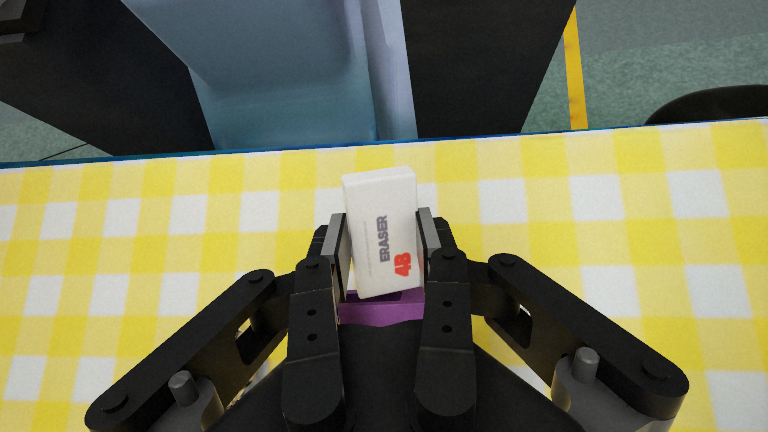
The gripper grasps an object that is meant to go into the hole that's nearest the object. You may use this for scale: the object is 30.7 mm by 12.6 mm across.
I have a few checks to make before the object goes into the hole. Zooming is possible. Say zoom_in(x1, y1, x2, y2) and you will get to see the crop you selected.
zoom_in(280, 120, 490, 330)
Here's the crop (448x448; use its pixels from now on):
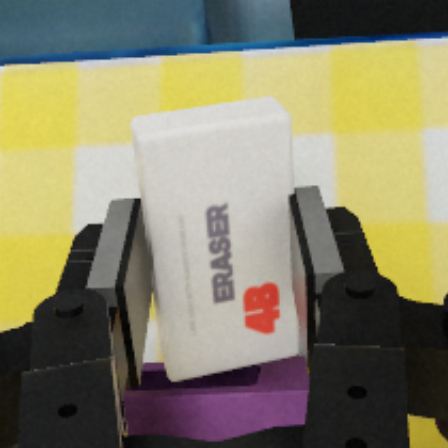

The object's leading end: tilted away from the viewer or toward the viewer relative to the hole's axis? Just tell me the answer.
away

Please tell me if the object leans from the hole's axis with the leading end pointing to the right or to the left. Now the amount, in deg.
0°

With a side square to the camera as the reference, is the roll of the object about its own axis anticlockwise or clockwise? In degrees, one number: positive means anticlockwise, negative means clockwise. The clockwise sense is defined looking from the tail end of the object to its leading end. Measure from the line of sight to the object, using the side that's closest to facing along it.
11

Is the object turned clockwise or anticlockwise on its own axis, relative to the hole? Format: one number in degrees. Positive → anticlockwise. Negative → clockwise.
19

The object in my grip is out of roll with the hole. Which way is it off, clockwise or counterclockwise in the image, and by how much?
Counterclockwise, by 19°.

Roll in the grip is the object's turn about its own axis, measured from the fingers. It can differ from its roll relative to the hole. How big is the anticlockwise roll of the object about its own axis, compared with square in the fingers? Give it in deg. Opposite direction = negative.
13

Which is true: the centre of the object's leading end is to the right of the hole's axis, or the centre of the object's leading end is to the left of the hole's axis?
right

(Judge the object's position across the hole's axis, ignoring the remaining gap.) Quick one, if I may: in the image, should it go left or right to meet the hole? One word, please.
left

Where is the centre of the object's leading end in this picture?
(229, 355)

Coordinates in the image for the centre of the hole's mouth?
(191, 378)

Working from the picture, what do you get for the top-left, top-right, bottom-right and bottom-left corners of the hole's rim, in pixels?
(131, 371), (261, 365), (256, 385), (117, 391)

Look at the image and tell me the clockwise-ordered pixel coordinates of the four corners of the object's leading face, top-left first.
(160, 352), (284, 327), (301, 357), (169, 386)

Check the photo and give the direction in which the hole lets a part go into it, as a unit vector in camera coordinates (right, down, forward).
[0.09, 0.99, 0.11]

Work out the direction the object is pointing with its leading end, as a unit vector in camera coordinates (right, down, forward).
[0.07, 0.89, 0.44]

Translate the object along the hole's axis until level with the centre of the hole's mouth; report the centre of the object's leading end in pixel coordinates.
(231, 377)

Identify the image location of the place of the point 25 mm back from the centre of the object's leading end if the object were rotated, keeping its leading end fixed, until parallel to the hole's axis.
(220, 249)

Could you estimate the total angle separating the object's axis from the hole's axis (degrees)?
20°
